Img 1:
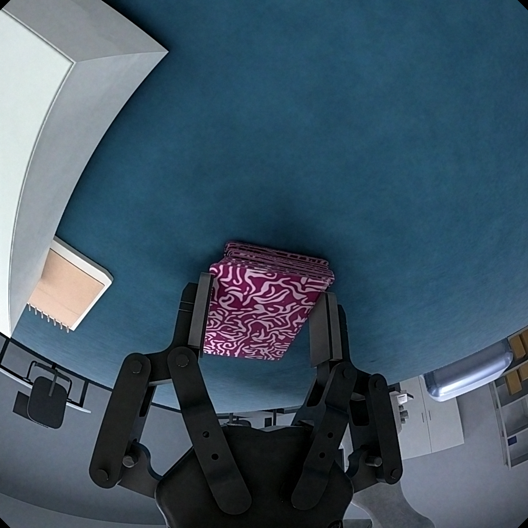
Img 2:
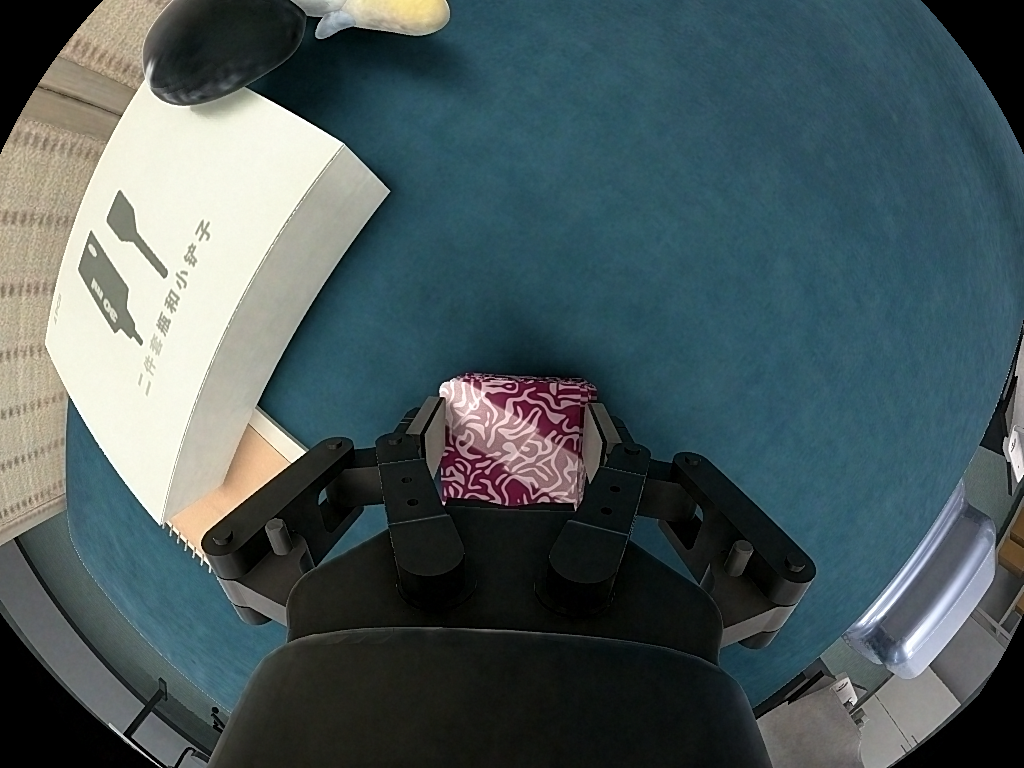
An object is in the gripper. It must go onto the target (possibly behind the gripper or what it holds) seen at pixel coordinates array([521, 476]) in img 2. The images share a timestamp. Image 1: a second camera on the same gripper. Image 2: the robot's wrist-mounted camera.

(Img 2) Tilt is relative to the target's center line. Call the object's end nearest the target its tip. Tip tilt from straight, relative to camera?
6.7° away from the camera.

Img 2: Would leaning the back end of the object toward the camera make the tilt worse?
Yes

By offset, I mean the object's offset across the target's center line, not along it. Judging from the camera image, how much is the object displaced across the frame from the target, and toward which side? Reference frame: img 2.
3 mm toward the left

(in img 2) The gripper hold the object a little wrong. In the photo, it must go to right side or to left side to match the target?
Right side

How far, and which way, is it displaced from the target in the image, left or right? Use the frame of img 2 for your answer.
3 mm left
